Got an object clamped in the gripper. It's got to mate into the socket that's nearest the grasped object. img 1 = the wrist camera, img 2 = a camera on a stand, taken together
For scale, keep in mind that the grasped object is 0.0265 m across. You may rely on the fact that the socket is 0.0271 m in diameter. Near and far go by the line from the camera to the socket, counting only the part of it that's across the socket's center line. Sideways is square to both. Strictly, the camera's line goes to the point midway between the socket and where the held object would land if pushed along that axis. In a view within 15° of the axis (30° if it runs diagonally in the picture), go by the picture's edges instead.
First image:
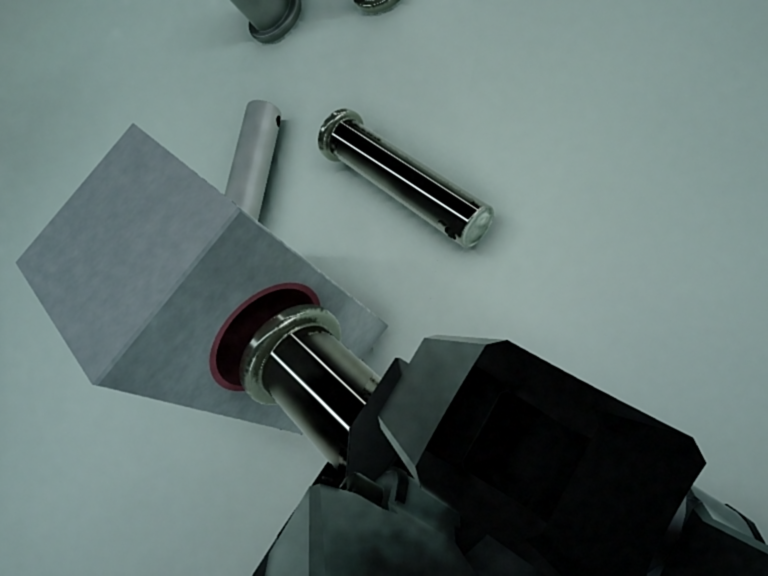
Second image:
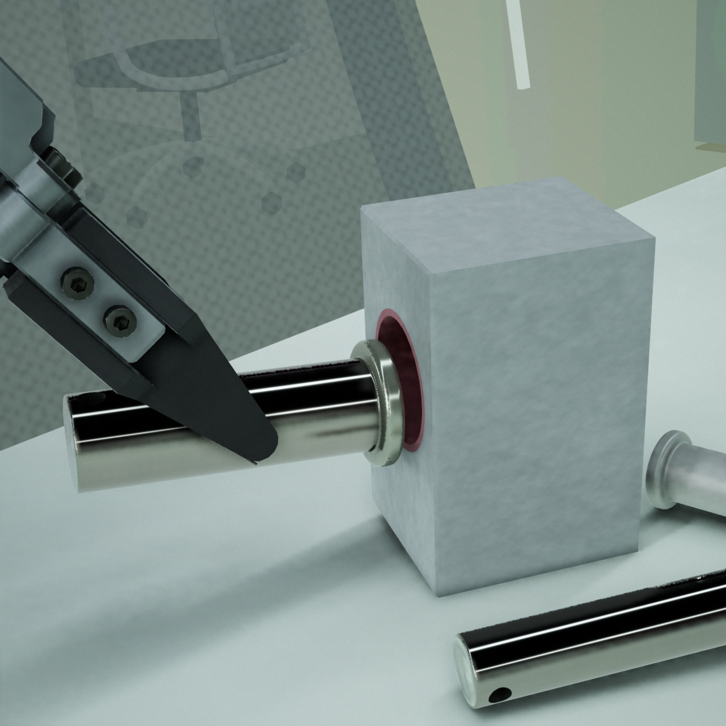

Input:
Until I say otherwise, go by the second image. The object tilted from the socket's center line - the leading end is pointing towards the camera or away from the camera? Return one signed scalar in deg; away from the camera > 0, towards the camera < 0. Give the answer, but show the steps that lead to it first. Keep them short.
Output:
Leading end at (384, 401)
50 mm back along its center line: (145, 434)
If it were straight, that would be at (146, 446)
The difference has a component of 0.7 px towards the camera
At about 0.55 px/mm, that's 0.7 / 0.55 = 1.3 mm
Its back end leans asin(1.3 / 50) = 1° that way, so its leading end points away from the camera
Answer: 1
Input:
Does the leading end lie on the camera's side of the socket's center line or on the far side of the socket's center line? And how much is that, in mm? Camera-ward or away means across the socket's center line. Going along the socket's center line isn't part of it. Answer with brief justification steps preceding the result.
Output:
The second image: leading end at (384, 401), socket at (398, 380)
The first image: leading end at (288, 350), socket at (269, 338)
Let g be the gap along the axis, d the offset away from the second image's camera, and s the offset downward in the second image
s ≈ 3.8 mm
In the second image it looks 3.7 mm out along the axis: 0.96 g + 0.29 d = 3.7
In the first image it looks -1.1 mm across the axis (down is positive): 0.77 d - 0.64 s = -1.1
Solving: g = 3.3 mm, d = 1.7 mm
Answer: Far side, 1.7 mm
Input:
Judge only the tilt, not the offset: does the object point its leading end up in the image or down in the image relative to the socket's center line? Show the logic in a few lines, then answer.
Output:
Leading end at (384, 401)
50 mm back along its center line: (145, 434)
If it were straight, that would be at (146, 446)
The difference has a component of 12.3 px up in the image
At about 5.05 px/mm, that's 12.3 / 5.05 = 2.4 mm
Its back end leans asin(2.4 / 50) = 3° that way, so its leading end points down in the image
Answer: Down
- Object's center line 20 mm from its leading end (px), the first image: (339, 401)
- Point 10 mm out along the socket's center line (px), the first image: (294, 363)
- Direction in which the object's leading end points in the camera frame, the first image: [-0.66, -0.49, 0.58]
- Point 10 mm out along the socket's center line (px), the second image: (353, 388)
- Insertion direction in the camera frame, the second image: [0.95, -0.17, 0.27]
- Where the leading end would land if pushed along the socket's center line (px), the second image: (399, 398)
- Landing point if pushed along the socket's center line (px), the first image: (280, 342)
